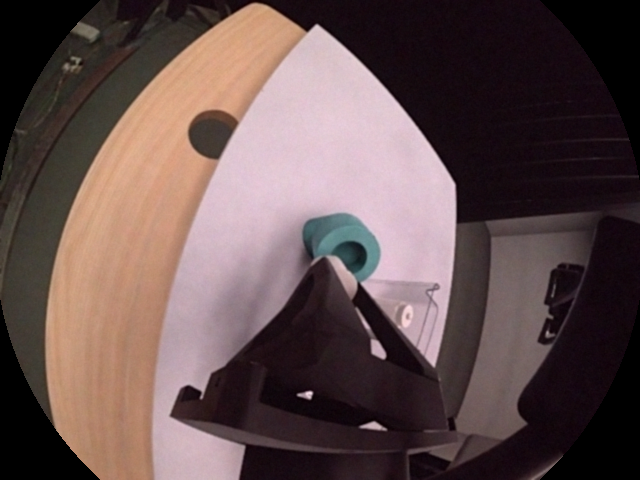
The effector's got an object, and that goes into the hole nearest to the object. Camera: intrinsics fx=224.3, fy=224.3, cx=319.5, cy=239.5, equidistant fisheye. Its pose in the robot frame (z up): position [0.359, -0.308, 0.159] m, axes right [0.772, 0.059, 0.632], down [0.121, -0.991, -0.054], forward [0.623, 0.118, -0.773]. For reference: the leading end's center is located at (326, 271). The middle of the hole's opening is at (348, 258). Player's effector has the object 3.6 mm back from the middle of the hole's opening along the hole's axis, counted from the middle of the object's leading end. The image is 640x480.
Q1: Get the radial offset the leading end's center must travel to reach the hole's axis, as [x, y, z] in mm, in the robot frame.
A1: [10.6, 7.7, 11.4]

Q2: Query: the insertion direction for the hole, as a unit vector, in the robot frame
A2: [0.46, 0.47, -0.75]

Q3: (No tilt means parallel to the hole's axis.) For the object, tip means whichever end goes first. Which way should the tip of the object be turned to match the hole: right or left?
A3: Right

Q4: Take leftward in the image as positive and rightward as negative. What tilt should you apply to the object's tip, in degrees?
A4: -5°

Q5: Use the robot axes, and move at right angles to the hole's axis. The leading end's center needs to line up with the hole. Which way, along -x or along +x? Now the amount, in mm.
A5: 10.6 mm +x

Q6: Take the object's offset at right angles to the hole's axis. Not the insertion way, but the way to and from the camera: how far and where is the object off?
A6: 1.6 mm too far from the camera

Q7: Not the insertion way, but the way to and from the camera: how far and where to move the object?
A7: 1.6 mm closer to the camera
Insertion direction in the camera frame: [-0.09, -0.37, 0.92]
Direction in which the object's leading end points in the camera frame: [-0.16, -0.30, 0.94]
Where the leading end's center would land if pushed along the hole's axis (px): (325, 268)
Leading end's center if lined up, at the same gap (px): (349, 260)
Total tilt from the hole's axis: 6°
